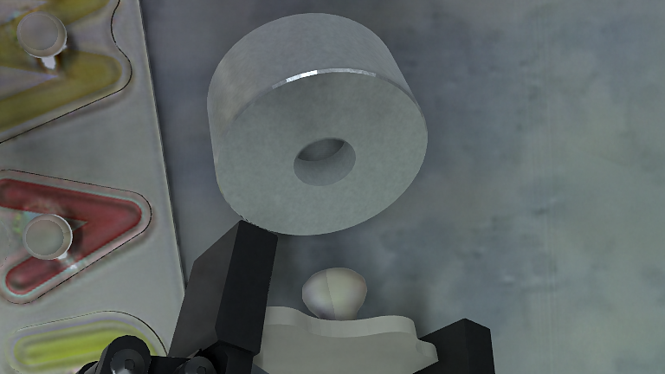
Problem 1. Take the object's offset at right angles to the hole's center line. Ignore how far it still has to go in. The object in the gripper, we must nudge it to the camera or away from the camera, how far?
Away from the camera, 3 mm.
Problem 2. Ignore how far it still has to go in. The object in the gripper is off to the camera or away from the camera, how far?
To the camera, 3 mm.
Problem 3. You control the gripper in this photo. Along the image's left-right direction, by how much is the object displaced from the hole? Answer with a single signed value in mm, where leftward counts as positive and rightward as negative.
+5 mm
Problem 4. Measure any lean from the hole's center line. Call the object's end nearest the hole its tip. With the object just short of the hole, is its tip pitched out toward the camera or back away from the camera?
Out toward the camera
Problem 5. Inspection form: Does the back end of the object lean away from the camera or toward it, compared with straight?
The back end leans 11° away from the camera.
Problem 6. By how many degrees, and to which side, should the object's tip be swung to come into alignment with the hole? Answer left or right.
7 degrees, left
